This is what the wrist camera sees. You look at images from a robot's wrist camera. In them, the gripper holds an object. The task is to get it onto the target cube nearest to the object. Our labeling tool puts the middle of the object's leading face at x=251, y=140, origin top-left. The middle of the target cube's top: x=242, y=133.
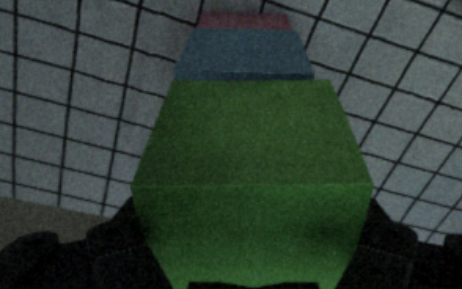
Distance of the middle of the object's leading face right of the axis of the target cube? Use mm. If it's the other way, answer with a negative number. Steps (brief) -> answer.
Leading end at x=251, y=140, target cube at x=242, y=133
Gap along the axis ≈ 12.3 mm
Pushed straight on, it lands at x=251, y=127
Its miss has a component of 9.2 px right
Scale that way ≈ 1.85 px/mm
Offset = 9.2 / 1.85 = 5.0 mm
Answer: 5.0

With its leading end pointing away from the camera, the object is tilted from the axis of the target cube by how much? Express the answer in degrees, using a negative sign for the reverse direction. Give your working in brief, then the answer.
If it were straight, the object would be seen about 35° from end-on
It's seen about 36° from end-on
Its back end leans 36 - 35 = 1° away from the camera, so its leading end points toward the camera
Answer: -1

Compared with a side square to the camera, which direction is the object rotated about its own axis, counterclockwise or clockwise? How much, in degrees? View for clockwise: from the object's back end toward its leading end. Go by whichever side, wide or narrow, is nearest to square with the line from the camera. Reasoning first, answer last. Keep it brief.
Across its leading end, its midline runs from x=180, y=141 to x=322, y=140
Square to the camera, that would run from x=180, y=141 to x=322, y=139
So it's rolled about 1° clockwise
Answer: Clockwise, 1 degree

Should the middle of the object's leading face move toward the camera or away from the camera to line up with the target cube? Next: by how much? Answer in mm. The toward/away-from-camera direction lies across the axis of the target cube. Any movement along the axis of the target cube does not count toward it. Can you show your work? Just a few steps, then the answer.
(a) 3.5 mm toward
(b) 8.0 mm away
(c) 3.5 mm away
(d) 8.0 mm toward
Leading end at x=251, y=140, target cube at x=242, y=133
Gap along the axis ≈ 12.3 mm
Pushed straight on, it lands at x=251, y=127
Its miss has a component of 5.5 px toward the camera
Scale that way ≈ 1.55 px/mm
Offset = 5.5 / 1.55 = 3.5 mm
Answer: c

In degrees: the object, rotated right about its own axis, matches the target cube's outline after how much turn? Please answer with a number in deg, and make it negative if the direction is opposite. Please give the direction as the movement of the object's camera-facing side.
2

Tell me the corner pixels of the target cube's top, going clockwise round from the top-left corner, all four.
x=170, y=69, x=315, y=74, x=300, y=184, x=181, y=182

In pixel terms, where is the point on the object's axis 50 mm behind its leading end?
x=252, y=215

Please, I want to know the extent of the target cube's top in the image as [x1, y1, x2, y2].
[170, 69, 315, 184]

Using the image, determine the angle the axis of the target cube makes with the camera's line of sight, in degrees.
33 degrees

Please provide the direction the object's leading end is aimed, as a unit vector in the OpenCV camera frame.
[-0.02, -0.54, 0.84]
